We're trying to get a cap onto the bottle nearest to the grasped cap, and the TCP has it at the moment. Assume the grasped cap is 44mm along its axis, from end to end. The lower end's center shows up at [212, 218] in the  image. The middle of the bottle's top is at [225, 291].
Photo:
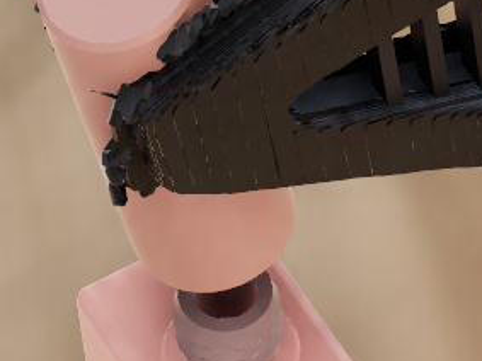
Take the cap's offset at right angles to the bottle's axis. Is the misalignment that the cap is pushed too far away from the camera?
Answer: Yes
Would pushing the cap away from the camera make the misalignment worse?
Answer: Yes
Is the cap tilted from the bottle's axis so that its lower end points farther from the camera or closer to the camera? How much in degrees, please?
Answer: Farther, 3.9°
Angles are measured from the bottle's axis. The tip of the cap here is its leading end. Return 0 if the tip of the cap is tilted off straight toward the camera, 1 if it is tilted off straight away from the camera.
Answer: 1
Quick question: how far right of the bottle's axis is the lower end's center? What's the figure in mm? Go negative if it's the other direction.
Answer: -0.6
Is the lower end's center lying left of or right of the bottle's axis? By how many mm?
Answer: Left, 0.6 mm
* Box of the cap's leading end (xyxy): [130, 146, 295, 292]
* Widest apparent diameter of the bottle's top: 99 px
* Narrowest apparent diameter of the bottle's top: 81 px
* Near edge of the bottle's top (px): [229, 332]
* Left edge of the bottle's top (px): [175, 296]
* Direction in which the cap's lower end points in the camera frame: [0.23, 0.55, 0.80]
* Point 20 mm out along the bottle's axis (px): [214, 178]
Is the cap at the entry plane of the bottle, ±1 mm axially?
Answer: No
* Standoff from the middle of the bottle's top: 10.4 mm
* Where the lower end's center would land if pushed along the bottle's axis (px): [218, 277]
